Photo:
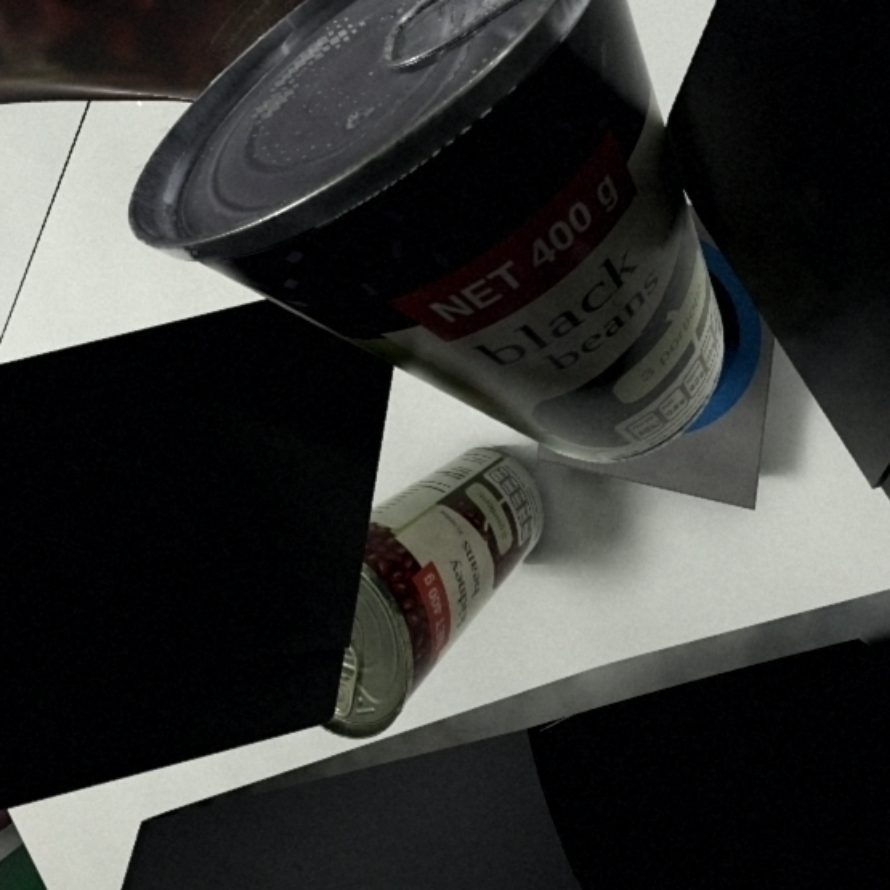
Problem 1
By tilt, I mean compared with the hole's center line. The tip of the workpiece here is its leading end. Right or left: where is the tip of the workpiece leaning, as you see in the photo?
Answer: right
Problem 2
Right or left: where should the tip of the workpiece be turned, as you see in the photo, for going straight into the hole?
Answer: left
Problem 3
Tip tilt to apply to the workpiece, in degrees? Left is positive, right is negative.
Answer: +5.5°
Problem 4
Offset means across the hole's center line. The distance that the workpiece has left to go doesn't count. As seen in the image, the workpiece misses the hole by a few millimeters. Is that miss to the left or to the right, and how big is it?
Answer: To the left, 1.1 mm
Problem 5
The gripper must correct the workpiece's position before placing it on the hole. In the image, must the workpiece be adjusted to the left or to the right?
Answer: To the right
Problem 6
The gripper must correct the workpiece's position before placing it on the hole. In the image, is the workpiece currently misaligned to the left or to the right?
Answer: To the left
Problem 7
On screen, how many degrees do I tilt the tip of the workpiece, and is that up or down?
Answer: 33.2°, up
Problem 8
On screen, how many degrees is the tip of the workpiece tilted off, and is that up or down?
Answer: 33.2°, down
